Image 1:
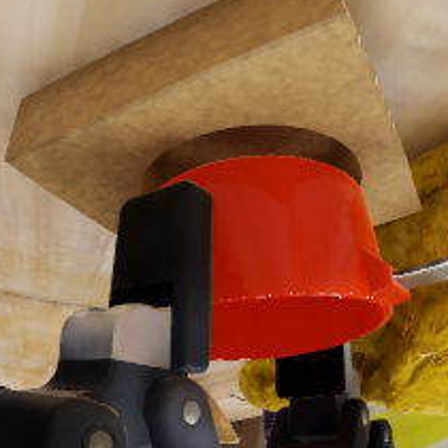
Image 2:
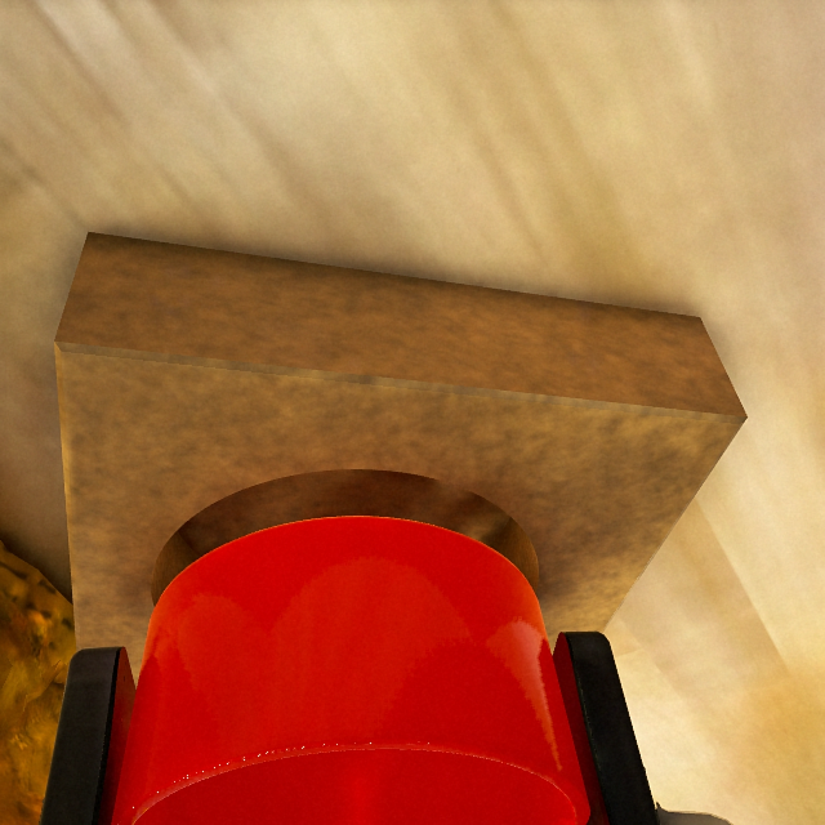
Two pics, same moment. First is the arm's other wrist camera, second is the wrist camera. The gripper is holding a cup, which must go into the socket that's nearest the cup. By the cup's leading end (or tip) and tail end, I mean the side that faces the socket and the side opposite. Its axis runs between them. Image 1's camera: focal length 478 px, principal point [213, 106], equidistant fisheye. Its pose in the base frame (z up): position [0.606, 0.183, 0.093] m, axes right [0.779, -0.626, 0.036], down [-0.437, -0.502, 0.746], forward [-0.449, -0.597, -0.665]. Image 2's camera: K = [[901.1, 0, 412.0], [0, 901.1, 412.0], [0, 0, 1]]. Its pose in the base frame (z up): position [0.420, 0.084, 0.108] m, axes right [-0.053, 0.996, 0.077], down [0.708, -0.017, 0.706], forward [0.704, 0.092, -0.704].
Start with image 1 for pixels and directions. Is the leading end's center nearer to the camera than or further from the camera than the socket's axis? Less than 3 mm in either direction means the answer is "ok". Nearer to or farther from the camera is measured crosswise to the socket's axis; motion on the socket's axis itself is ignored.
ok
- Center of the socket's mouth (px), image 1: [251, 196]
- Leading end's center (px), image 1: [253, 216]
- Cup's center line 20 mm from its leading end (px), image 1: [259, 286]
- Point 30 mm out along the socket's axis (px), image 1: [260, 299]
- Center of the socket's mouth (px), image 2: [348, 596]
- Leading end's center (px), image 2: [348, 629]
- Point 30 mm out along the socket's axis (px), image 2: [354, 779]
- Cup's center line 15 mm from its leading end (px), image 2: [350, 720]
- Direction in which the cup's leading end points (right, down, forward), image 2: [-0.08, -0.70, 0.71]
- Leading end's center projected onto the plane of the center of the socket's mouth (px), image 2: [346, 595]
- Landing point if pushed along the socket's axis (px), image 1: [251, 196]
